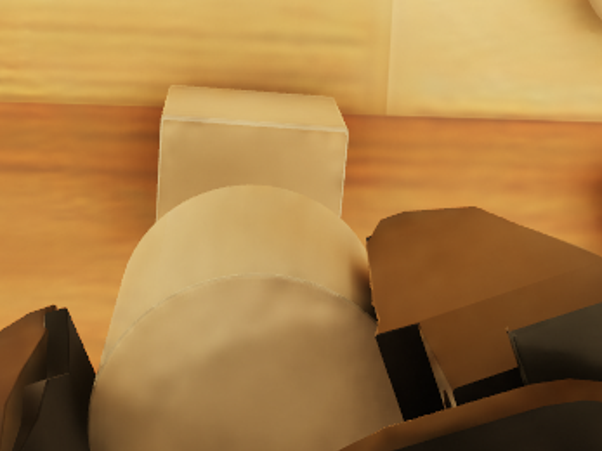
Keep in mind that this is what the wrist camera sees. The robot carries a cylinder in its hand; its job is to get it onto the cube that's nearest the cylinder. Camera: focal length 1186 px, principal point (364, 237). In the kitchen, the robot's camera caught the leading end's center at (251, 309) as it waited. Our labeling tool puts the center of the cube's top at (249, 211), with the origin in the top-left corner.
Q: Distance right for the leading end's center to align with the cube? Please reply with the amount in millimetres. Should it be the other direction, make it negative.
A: 0.7
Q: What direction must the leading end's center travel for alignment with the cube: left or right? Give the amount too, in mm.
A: 0.7 mm right
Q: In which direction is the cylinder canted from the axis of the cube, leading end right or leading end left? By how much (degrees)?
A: 0.3° right
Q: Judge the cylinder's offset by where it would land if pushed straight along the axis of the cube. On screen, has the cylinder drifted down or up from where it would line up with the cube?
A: Up
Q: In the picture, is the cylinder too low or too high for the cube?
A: It's too high in the picture.
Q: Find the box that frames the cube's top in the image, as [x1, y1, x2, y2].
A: [151, 115, 350, 302]
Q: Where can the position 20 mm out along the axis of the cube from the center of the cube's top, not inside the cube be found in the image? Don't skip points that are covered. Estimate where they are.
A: (252, 249)
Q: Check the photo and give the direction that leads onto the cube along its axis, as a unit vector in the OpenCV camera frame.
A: [-0.11, -0.29, 0.95]
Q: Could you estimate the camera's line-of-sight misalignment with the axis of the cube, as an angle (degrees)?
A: 15.7
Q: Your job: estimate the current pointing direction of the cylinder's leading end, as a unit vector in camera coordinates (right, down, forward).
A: [-0.10, -0.30, 0.95]
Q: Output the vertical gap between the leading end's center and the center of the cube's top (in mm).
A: 60.7
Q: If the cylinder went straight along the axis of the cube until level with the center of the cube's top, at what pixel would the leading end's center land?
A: (244, 177)
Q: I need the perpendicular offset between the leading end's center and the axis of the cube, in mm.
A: 5.9
